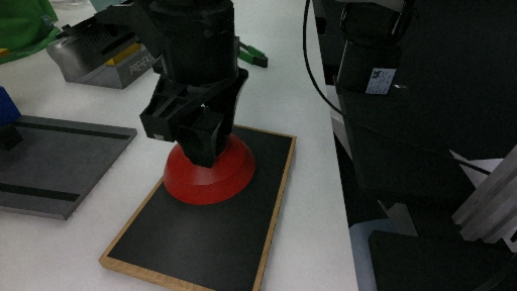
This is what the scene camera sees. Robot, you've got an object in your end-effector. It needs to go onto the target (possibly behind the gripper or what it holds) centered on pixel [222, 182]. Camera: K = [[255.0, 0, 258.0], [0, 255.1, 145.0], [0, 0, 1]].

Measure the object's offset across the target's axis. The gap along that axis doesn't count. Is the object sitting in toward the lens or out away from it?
out

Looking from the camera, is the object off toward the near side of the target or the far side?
Far side

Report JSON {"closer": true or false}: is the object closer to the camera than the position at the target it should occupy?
{"closer": false}

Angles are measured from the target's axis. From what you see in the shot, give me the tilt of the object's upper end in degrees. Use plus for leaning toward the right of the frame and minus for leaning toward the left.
-5.9°

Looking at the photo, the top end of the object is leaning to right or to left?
left

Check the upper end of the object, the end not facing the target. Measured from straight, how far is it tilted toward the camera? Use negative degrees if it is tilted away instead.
1.8°

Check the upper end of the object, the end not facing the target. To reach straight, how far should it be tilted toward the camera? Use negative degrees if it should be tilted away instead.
-1.8°

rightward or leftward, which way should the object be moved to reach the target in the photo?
rightward

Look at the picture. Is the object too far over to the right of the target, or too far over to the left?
left

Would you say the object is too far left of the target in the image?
Yes
